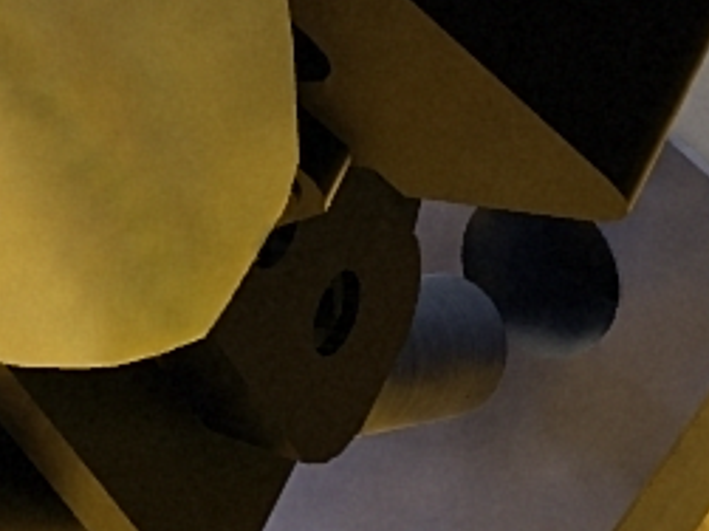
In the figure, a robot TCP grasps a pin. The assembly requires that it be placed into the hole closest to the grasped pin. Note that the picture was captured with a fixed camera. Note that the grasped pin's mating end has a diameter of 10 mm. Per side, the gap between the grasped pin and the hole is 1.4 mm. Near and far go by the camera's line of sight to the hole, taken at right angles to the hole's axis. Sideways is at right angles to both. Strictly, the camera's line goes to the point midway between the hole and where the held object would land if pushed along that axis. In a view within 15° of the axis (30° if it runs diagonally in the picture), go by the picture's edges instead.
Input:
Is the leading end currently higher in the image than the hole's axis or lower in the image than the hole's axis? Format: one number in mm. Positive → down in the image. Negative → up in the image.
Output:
0.8
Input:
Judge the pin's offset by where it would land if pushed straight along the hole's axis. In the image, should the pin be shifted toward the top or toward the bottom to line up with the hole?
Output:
Toward the top
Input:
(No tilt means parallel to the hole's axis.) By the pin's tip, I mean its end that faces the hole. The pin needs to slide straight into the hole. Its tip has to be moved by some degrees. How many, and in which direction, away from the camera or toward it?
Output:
11 degrees, toward the camera.
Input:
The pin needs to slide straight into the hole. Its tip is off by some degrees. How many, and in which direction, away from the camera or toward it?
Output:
11 degrees, away from the camera.
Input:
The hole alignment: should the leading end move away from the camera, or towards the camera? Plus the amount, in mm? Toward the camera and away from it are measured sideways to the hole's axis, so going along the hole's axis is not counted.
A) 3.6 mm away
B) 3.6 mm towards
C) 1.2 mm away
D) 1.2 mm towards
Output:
B
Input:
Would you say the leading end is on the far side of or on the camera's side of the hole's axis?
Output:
Far side
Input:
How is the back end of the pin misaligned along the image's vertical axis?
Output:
Tilted up
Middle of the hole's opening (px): x=539, y=272
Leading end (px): x=453, y=343
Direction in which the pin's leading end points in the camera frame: [0.46, -0.09, 0.88]
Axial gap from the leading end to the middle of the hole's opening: 8.0 mm
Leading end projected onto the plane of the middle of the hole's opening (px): x=512, y=305
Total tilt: 16 degrees
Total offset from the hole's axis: 3.7 mm
